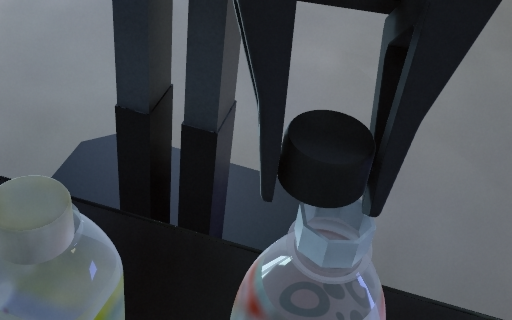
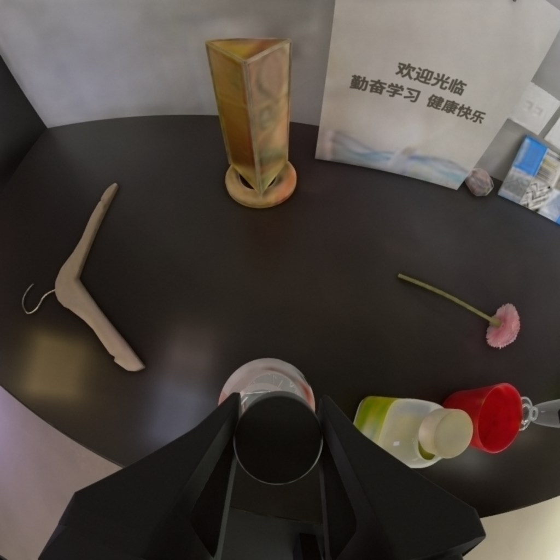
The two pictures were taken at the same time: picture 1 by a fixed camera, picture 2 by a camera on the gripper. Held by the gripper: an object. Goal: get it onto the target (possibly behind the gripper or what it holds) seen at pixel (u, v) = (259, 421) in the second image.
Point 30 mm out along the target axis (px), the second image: (252, 433)
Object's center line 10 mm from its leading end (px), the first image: (327, 151)
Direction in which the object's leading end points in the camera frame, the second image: [0.01, 0.29, 0.96]

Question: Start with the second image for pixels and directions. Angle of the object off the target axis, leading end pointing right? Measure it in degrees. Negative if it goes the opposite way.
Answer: +0.3
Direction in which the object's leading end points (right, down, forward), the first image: [-0.12, 0.79, 0.60]
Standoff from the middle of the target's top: 15.6 mm
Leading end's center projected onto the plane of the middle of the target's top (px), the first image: (313, 208)
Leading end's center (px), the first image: (321, 175)

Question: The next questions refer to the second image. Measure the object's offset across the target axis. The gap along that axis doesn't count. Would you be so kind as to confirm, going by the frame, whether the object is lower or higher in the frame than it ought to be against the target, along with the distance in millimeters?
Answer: Lower, 2.1 mm

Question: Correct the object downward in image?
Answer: No
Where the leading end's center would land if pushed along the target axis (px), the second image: (278, 426)
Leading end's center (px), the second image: (278, 432)
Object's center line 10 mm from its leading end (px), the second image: (278, 438)

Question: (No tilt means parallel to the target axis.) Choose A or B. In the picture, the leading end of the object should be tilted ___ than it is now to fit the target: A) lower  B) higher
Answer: A

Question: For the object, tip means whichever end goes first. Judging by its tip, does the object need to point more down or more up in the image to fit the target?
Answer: down
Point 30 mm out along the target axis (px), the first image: (356, 149)
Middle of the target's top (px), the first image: (338, 215)

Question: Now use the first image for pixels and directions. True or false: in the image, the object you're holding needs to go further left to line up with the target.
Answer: False

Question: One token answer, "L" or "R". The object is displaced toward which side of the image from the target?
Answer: L
